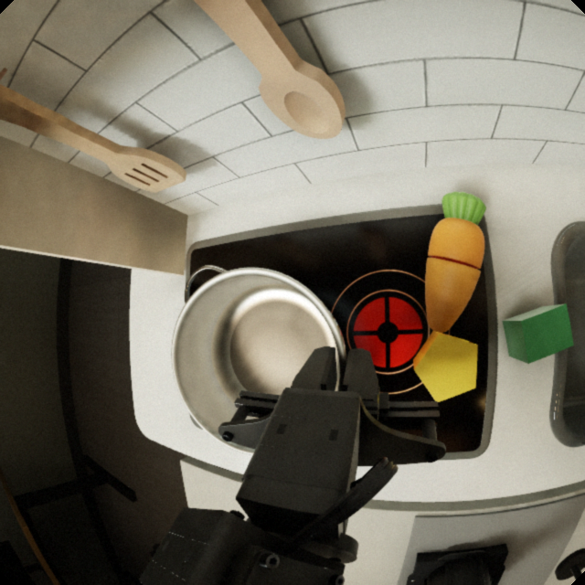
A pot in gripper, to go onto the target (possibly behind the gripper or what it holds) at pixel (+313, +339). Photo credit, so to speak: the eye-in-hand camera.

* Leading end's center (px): (276, 354)
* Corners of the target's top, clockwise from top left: (190, 249), (475, 210), (479, 450), (193, 421)
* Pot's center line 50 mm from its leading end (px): (247, 367)
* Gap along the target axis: 10.3 mm
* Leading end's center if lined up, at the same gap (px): (309, 340)
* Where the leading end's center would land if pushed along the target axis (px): (281, 353)

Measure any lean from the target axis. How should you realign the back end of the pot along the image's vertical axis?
Tilt it up

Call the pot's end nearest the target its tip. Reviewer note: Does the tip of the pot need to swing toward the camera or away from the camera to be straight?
The tip needs to swing 6° toward the camera.

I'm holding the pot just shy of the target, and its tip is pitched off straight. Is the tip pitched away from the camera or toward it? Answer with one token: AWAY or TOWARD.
AWAY

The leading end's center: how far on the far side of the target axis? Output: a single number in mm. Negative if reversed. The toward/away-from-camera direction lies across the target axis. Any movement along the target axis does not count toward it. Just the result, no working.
29.5

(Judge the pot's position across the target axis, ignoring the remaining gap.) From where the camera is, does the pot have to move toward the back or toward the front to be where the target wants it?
front
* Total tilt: 7°
